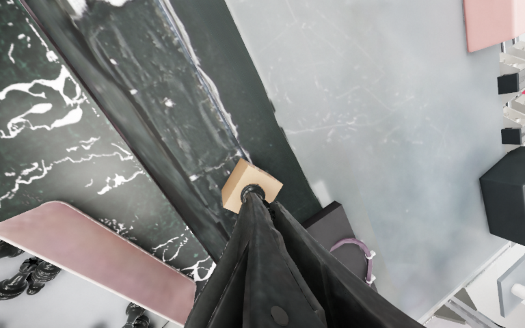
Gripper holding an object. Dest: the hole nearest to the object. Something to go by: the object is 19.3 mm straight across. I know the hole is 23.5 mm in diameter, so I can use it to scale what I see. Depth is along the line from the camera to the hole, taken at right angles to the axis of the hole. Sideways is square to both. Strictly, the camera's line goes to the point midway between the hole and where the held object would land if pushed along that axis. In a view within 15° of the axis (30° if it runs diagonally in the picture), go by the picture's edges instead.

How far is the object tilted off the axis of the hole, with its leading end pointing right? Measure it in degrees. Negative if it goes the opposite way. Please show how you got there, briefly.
Leading end at x=252, y=195
10 mm back along its center line: x=255, y=200
If it were straight, that would be at x=255, y=200
The difference has a component of 0.1 px right
At about 1.38 px/mm, that's 0.1 / 1.38 = 0.1 mm
Its rear end leans asin(0.1 / 10) = 1° that way, so its leading end points left
Answer: -1

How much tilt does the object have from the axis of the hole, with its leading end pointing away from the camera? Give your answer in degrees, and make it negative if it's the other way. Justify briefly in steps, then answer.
If it were straight, the object would be seen about 23° from end-on
It's seen about 24° from end-on
Its rear end leans 24 - 23 = 1° away from the camera, so its leading end points toward the camera
Answer: -1

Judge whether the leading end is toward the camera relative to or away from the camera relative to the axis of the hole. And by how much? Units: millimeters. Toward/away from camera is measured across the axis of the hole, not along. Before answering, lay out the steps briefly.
Leading end at x=252, y=195, hole at x=253, y=195
Gap along the axis ≈ 17.7 mm
Pushed straight in, it lands at x=248, y=188
Its miss has a component of 8.6 px toward the camera
Scale that way ≈ 1.04 px/mm
Offset = 8.6 / 1.04 = 8.3 mm
Answer: Toward, 8.3 mm
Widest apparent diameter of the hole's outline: 26 px
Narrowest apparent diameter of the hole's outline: 24 px
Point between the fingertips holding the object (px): x=266, y=196
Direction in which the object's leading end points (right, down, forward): [-0.27, -0.17, 0.95]
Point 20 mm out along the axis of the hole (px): x=258, y=204
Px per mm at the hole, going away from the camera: 1.0
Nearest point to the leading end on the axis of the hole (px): x=257, y=203
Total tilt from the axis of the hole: 1 deg
